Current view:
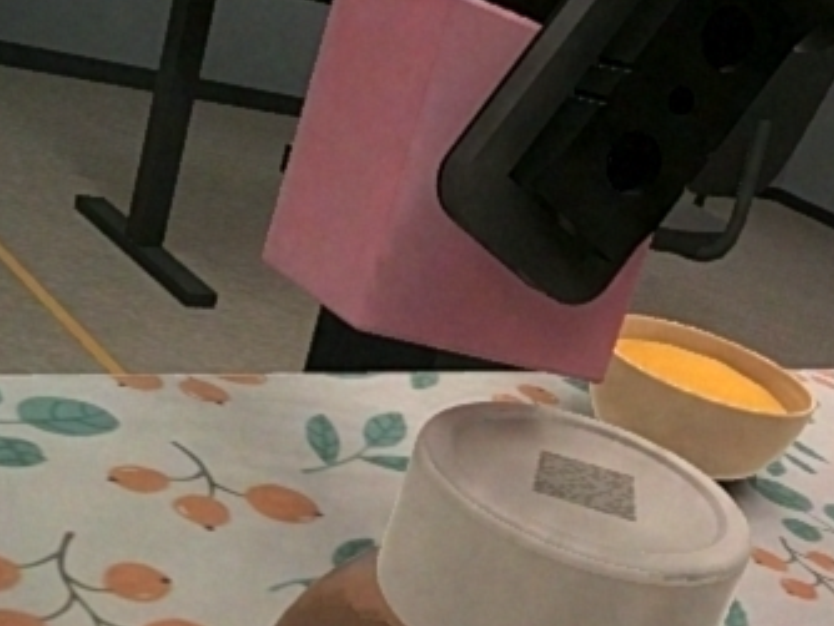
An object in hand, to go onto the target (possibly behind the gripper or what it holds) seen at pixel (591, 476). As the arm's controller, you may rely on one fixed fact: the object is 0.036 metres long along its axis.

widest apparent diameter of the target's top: 352 px
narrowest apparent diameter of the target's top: 132 px
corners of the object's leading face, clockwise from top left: (257, 260), (478, 315), (604, 387), (354, 330)
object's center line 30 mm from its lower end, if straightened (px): (496, 85)
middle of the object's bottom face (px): (425, 321)
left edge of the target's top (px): (422, 420)

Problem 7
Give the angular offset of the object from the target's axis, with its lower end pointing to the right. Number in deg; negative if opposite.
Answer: 1

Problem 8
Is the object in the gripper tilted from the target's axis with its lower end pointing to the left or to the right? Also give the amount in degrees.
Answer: right, 1°
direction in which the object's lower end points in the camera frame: [-0.31, 0.93, 0.17]
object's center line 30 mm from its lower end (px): (498, 84)

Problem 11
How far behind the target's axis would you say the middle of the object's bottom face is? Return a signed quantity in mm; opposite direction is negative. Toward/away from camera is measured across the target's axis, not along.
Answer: 15

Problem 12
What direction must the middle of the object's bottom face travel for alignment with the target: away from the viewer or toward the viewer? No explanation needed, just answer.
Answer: toward

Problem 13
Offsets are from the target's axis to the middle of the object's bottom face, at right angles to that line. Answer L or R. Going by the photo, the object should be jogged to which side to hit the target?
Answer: R

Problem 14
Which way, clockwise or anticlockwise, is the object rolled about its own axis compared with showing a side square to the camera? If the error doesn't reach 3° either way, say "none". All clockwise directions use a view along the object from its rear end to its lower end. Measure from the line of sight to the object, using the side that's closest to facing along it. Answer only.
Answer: anticlockwise

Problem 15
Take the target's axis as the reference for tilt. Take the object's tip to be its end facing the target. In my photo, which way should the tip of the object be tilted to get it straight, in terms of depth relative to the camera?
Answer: Away from the camera

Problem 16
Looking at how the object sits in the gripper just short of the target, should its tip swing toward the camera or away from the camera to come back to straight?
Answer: Its tip should swing 10° away from the camera.
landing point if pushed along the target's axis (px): (411, 369)
